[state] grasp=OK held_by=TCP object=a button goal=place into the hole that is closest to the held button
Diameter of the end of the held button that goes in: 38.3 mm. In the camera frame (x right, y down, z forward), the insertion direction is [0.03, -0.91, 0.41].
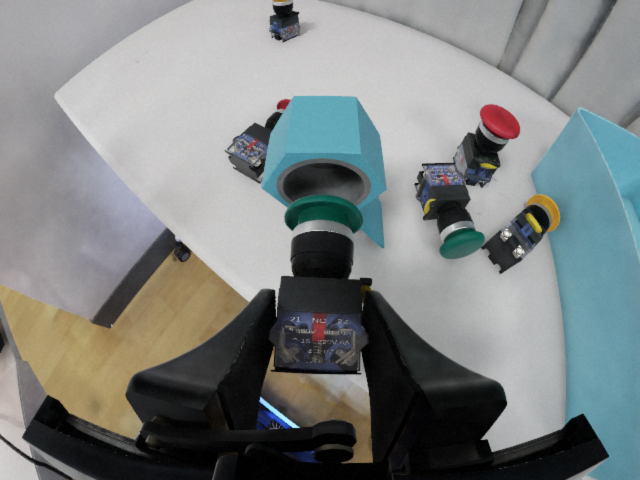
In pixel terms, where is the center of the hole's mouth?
(323, 188)
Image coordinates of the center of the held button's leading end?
(323, 212)
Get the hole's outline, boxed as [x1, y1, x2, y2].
[282, 162, 364, 209]
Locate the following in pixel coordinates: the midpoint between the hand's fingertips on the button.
(319, 307)
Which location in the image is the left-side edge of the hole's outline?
(282, 188)
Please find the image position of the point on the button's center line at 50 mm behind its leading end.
(318, 313)
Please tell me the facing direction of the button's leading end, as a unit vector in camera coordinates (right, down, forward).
[0.05, -0.90, 0.43]
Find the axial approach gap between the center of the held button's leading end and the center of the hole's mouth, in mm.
16.3 mm
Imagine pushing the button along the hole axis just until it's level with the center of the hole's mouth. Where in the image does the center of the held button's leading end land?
(324, 185)
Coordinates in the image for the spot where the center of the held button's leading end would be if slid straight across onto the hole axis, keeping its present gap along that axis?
(322, 215)
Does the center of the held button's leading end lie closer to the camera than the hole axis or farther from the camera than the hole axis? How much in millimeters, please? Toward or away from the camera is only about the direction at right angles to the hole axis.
Closer, 3.4 mm
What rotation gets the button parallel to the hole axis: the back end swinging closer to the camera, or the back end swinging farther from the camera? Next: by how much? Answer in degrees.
Farther, 1°
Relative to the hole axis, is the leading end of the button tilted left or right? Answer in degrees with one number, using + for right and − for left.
+1
